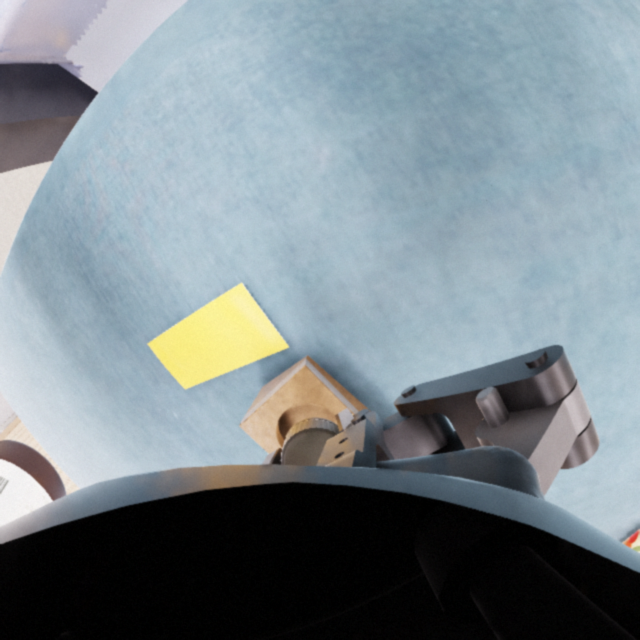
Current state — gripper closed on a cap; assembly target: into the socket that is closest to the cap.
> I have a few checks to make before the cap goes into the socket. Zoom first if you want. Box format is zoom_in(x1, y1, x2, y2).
zoom_in(230, 340, 400, 510)
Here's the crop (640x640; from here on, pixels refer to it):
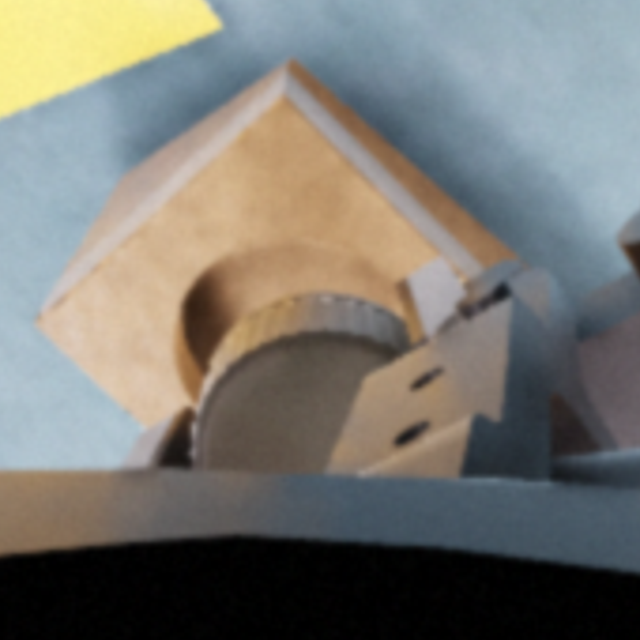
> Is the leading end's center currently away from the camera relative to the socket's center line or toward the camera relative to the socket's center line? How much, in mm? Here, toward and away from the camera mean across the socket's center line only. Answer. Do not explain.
4.2 mm toward
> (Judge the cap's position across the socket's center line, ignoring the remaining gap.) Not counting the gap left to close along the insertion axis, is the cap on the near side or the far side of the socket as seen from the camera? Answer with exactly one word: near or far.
near
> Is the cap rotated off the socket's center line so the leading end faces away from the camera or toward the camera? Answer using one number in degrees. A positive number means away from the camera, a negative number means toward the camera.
8.8
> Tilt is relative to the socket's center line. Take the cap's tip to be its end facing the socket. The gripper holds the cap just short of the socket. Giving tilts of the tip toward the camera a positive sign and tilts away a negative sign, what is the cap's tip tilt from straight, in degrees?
-8.8°
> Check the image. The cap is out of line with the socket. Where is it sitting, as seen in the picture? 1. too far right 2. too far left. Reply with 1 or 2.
1
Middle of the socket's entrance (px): [297, 352]
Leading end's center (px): [327, 410]
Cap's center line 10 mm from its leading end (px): [328, 435]
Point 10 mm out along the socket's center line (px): [296, 381]
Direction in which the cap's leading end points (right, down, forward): [-0.02, 0.09, 1.00]
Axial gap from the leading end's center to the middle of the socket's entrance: 27.3 mm
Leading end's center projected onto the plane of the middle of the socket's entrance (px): [325, 326]
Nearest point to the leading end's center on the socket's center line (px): [295, 439]
